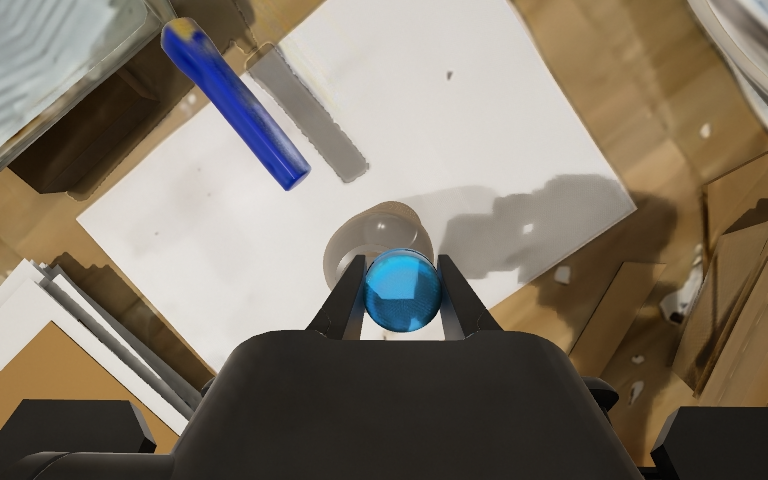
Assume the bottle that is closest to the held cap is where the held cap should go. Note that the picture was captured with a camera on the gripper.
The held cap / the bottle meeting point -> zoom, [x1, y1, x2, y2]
[310, 160, 530, 380]
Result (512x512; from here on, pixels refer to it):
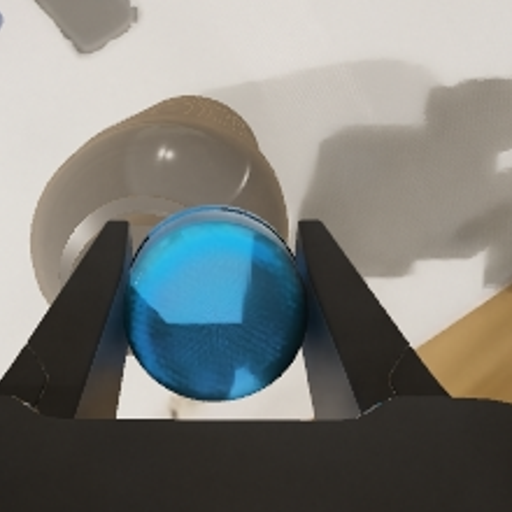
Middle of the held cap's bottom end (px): [213, 291]
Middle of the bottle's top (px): [136, 291]
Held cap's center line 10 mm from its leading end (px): [215, 305]
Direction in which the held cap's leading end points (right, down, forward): [0.02, -0.13, 0.99]
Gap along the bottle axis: 4.1 mm
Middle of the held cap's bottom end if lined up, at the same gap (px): [135, 298]
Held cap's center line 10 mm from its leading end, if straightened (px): [214, 309]
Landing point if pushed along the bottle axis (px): [213, 284]

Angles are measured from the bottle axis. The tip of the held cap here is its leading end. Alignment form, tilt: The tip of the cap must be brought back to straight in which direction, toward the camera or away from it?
The tip must be brought back 4° toward the camera.

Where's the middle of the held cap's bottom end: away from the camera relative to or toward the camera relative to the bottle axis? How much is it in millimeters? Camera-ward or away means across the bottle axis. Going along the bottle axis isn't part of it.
Toward, 2.5 mm

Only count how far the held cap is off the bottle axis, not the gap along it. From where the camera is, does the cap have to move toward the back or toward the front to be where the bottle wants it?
back
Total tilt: 4°
